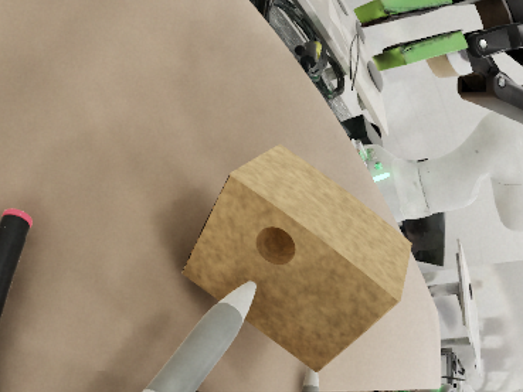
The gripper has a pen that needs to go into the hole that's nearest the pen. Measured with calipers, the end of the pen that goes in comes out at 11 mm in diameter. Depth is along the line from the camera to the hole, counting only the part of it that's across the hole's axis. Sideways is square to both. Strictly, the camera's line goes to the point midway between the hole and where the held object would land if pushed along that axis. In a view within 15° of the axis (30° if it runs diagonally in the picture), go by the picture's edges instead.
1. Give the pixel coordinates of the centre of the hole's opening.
[275, 246]
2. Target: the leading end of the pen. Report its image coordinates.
[252, 284]
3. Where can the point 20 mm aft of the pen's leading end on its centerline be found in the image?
[220, 324]
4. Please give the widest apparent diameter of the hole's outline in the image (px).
43 px
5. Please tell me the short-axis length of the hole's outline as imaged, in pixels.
34 px
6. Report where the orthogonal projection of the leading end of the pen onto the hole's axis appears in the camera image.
[258, 266]
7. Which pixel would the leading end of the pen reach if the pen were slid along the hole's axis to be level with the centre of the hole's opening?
[269, 263]
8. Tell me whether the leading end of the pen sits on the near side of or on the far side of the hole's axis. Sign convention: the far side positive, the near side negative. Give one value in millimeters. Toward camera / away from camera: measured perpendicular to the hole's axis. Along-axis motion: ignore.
7.5
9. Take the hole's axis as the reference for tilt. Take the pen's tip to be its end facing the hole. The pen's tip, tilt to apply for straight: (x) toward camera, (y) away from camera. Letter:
y
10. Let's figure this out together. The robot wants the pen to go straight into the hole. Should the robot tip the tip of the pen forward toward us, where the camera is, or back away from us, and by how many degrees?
Back away from us, 5 degrees.
